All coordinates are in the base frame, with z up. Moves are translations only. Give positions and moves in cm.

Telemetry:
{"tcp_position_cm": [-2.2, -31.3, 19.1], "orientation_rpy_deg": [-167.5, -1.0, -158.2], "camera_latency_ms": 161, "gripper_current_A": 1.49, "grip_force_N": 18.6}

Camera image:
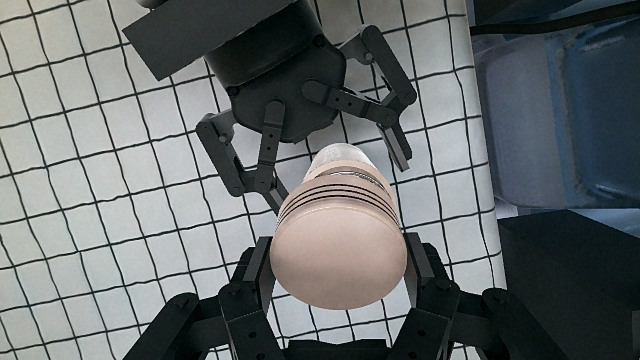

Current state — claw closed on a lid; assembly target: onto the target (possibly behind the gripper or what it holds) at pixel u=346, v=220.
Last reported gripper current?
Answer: 1.49 A
